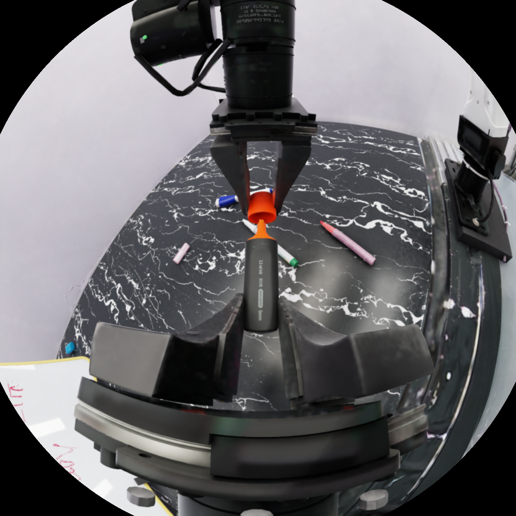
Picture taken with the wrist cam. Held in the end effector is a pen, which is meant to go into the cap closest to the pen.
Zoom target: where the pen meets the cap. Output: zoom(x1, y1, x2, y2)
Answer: zoom(210, 180, 310, 280)
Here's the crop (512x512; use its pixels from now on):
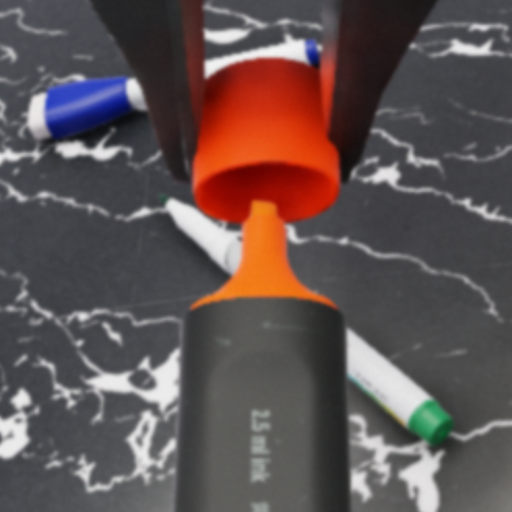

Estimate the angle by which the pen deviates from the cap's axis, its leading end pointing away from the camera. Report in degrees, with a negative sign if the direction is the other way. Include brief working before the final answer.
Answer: Leading end at (263, 200)
50 mm back along its center line: (262, 447)
If it were straight, that would be at (264, 436)
The difference has a component of 11.7 px further from the camera
At about 3.37 px/mm, that's 11.7 / 3.37 = 3.5 mm
Its rear end leans asin(3.5 / 50) = 4° that way, so its leading end points nearer to the camera
So: -4

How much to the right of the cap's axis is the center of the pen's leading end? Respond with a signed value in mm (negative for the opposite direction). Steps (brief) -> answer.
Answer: Leading end at (263, 200), cap at (266, 193)
Gap along the axis ≈ 1.6 mm
Pushed straight in, it lands at (263, 194)
Its miss has a component of 2.6 px to the left
Scale that way ≈ 5.48 px/mm
Offset = 2.6 / 5.48 = 0.5 mm
So: -0.5
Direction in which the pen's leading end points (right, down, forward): [0.02, -0.87, 0.49]
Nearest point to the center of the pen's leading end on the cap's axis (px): (266, 200)
